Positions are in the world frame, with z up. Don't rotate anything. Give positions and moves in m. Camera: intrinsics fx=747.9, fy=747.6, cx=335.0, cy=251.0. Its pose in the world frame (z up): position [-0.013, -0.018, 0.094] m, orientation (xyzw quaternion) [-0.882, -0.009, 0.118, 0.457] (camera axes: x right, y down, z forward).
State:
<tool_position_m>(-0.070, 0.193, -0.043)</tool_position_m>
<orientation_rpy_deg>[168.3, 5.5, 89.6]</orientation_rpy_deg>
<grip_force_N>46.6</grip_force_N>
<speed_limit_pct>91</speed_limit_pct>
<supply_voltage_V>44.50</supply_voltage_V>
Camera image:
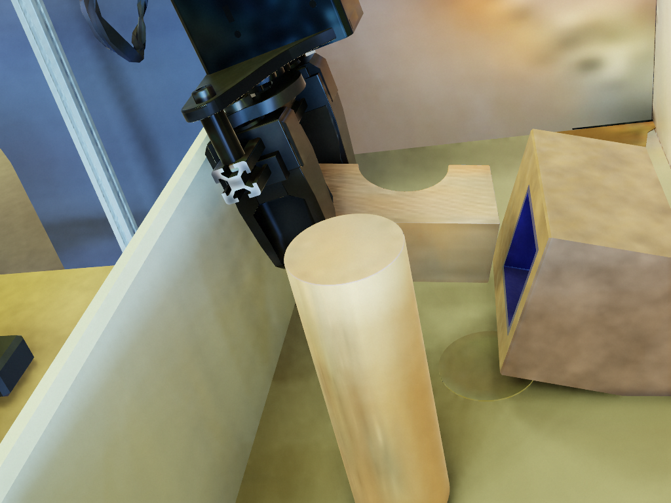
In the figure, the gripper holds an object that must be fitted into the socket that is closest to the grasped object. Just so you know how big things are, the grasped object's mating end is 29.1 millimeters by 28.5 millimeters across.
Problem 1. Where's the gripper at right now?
(-0.070, 0.193, -0.043)
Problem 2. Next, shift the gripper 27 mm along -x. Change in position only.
(-0.027, 0.000, 0.000)
